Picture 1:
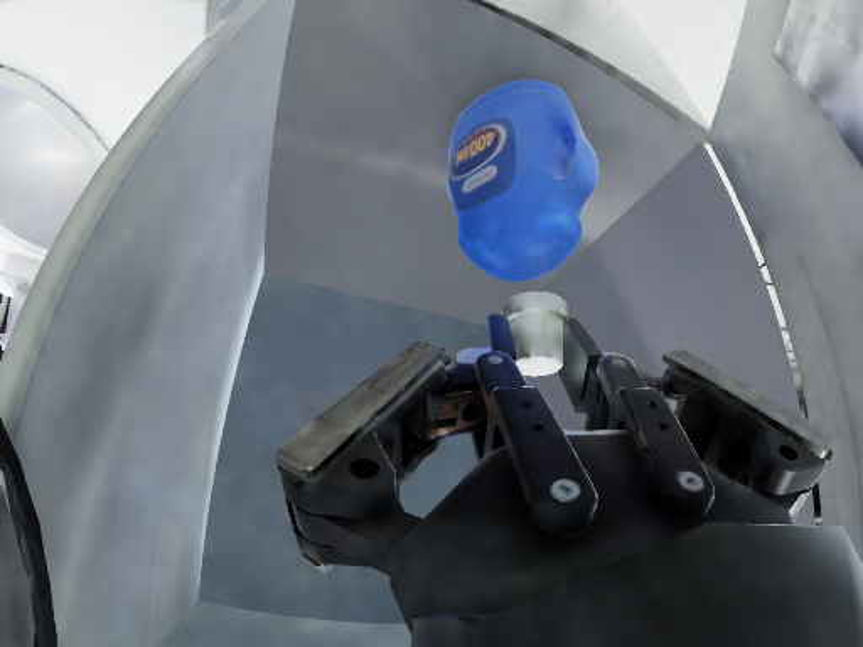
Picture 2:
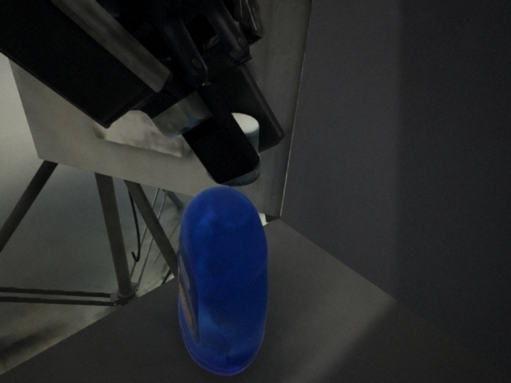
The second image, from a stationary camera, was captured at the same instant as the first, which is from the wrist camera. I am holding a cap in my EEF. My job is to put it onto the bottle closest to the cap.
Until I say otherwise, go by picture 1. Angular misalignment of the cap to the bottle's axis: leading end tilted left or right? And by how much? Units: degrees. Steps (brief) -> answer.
Leading end at (534, 307)
20 mm back along its center line: (536, 355)
If it were straight, that would be at (537, 354)
The difference has a component of 0.9 px left
At about 2.69 px/mm, that's 0.9 / 2.69 = 0.3 mm
Its back end leans asin(0.3 / 20) = 1° that way, so its leading end points right
Final answer: right, 1°
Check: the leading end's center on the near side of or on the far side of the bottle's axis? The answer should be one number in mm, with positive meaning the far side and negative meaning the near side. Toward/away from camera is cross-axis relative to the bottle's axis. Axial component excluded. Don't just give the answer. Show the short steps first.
Picture 1: leading end at (534, 307), bottle at (527, 271)
Picture 2: leading end at (233, 170), bottle at (223, 196)
Let g be the gap along the axis, d the offset away from picture 1's camera, and s the offset to the right in picture 1
s ≈ 1.6 mm
In picture 1 it looks 14.3 mm out along the axis: 0.82 g + 0.57 d = 14.3
In picture 2 it looks 4.1 mm across the axis (right is positive): 0.97 d + 0.24 s = 4.1
Solving: g = 14.8 mm, d = 3.8 mm
Final answer: 3.8
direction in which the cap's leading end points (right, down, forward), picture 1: [0.07, -0.89, 0.45]
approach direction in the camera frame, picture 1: [0.06, -0.88, 0.47]
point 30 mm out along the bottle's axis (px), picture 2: (225, 142)
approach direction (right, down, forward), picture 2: [-0.08, 0.80, 0.59]
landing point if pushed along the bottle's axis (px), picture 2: (232, 196)
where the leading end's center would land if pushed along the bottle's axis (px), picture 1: (531, 276)
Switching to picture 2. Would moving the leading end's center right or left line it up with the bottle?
left
